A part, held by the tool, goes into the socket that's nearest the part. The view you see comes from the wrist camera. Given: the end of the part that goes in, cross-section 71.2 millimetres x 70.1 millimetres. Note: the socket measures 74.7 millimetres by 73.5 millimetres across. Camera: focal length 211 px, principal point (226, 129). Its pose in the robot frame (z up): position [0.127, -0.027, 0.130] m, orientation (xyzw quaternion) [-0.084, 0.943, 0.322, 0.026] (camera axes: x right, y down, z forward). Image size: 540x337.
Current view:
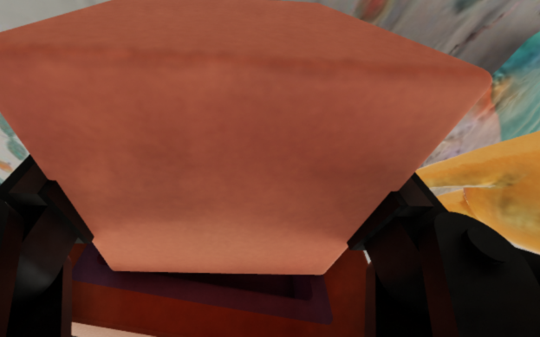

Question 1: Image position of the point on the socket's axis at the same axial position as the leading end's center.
(219, 186)
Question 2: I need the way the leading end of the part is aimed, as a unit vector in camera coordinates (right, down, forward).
[-0.05, 0.79, 0.61]
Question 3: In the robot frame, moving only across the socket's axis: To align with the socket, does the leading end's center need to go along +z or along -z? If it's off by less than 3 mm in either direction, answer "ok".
ok
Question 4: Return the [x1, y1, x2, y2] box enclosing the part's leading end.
[110, 136, 324, 276]
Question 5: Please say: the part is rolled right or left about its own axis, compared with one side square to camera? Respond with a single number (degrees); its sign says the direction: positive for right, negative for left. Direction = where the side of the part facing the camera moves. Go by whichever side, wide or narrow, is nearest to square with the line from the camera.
2
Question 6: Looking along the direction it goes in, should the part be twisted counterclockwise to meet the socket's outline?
No.
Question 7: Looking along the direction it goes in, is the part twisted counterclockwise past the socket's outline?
Yes.
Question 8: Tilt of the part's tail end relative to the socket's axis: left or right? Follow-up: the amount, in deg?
5° left
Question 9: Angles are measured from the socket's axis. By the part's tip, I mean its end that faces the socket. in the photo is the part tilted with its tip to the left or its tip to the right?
right
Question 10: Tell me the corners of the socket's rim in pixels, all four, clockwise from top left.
(166, 129), (286, 151), (314, 302), (93, 263)
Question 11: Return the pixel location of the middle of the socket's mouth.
(218, 191)
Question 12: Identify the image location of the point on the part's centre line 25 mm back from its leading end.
(223, 147)
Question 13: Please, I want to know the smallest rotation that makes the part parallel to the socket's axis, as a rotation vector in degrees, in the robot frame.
[0, 0, -5]
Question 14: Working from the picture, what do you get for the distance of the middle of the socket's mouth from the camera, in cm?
10.4 cm
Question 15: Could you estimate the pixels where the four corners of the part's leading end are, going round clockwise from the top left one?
(162, 136), (281, 141), (324, 276), (110, 272)
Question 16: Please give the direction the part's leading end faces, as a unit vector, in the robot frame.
[-0.09, 1.00, 0.00]
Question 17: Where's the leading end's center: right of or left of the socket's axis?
Right
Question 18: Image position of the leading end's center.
(221, 187)
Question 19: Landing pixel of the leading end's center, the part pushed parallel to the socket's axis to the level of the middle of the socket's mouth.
(220, 191)
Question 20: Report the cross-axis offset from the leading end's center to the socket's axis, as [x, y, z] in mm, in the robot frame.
[0.8, 0.0, -0.1]
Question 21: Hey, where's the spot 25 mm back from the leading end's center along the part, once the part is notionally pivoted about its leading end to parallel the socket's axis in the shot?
(229, 148)
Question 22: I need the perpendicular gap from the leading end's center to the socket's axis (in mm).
0.8
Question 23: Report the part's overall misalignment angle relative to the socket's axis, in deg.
5
